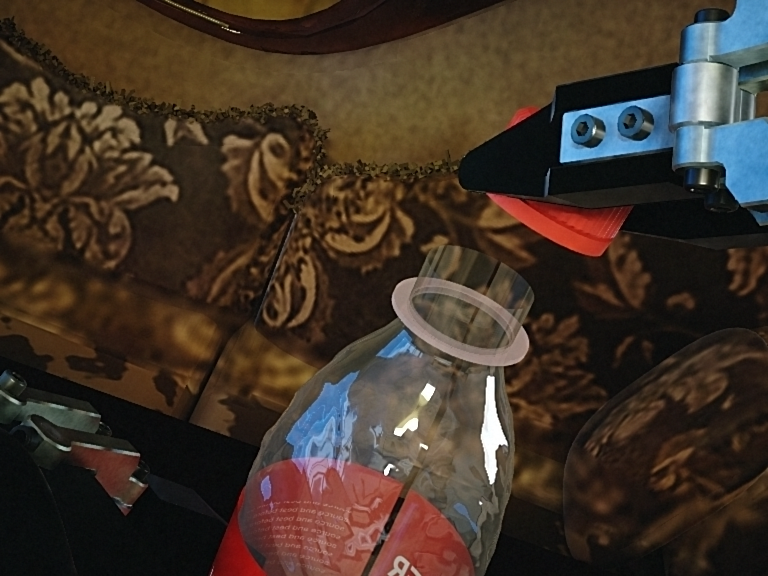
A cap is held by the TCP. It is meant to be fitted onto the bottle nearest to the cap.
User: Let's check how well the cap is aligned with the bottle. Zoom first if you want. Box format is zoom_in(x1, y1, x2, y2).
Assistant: zoom_in(300, 100, 630, 430)
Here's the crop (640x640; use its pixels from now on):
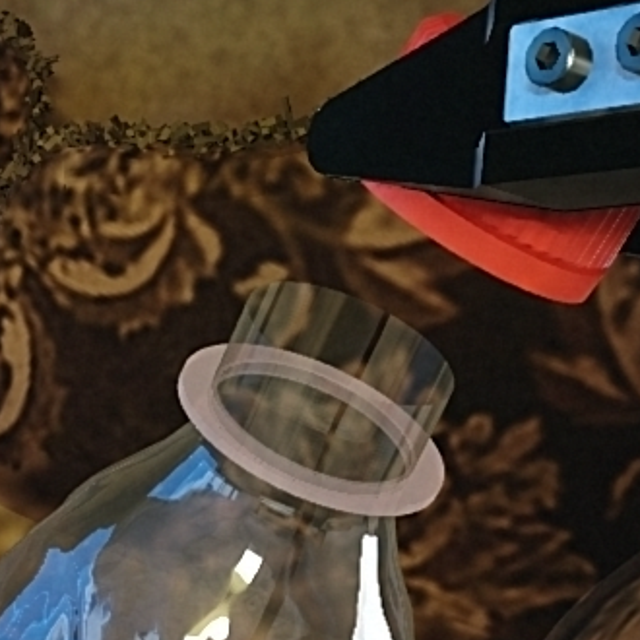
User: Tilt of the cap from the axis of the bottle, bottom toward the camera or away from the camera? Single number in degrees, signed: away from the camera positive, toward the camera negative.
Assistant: -7.7
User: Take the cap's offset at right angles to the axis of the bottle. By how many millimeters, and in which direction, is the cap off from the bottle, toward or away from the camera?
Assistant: 4.5 mm toward the camera
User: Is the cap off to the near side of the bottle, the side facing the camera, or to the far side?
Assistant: near
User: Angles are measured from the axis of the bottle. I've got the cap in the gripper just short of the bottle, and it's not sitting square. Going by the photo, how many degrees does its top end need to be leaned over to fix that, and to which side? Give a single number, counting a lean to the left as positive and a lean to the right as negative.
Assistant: 7.2°
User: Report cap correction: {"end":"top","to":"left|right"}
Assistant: {"end":"top","to":"left"}
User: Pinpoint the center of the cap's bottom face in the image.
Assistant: (465, 221)
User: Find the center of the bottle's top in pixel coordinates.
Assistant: (314, 419)
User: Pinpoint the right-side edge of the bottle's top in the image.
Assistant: (444, 480)
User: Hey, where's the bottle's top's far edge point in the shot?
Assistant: (340, 366)
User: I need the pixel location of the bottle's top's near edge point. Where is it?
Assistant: (286, 478)
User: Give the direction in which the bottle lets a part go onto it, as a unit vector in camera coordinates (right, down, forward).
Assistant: [-0.35, 0.83, 0.44]
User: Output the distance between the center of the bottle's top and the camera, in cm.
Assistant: 27.7 cm
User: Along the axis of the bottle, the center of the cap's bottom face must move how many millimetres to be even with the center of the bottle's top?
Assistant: 31.0 mm
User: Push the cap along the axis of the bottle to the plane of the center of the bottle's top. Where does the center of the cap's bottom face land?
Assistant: (354, 456)
